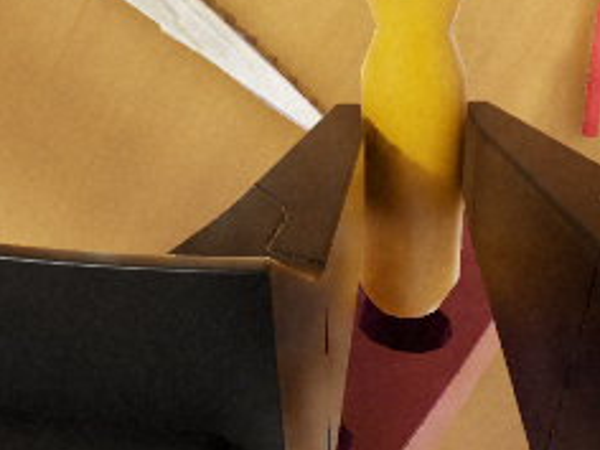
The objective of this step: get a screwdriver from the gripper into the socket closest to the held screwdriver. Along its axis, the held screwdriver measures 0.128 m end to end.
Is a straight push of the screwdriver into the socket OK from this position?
Not yet. Swing the screwdriver's tail end 11° to the right and 5° further from the camera, pivoting on its leading end. Move the screwdriver 8.4 mm further from the camera. Then slide it straight in.
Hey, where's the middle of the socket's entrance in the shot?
(403, 321)
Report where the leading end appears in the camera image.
(407, 301)
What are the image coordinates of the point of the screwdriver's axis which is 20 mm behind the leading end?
(410, 202)
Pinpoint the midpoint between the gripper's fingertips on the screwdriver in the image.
(400, 134)
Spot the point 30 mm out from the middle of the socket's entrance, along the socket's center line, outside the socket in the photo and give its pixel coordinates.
(442, 183)
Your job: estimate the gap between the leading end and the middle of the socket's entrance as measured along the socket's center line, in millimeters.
10.3
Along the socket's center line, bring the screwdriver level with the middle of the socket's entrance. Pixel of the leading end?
(393, 346)
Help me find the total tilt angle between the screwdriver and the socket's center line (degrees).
12
